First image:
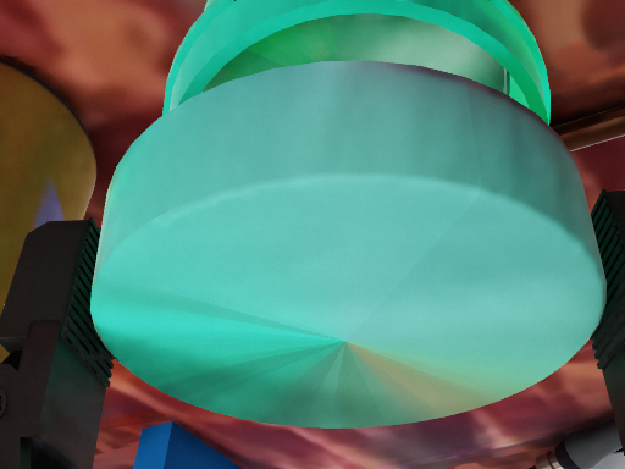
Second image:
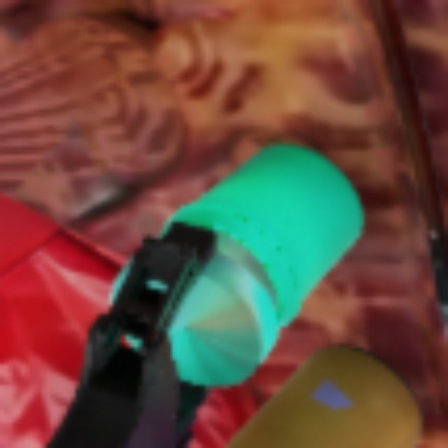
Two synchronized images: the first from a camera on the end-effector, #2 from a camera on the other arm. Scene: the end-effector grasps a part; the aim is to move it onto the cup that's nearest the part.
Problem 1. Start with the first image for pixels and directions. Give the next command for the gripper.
Swing the part's back end 9 deg toward the viewer, pivoting on its leading end. Move the part 3 mm to the right. Then guide it straight on.
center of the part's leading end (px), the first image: (342, 244)
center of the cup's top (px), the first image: (356, 177)
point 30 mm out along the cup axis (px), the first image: (366, 331)
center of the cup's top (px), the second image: (218, 280)
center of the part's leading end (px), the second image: (200, 304)
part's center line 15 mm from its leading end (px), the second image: (185, 326)
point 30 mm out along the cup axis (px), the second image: (178, 320)
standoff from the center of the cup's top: 14 mm
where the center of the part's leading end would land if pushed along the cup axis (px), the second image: (219, 285)
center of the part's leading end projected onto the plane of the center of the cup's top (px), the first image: (340, 180)
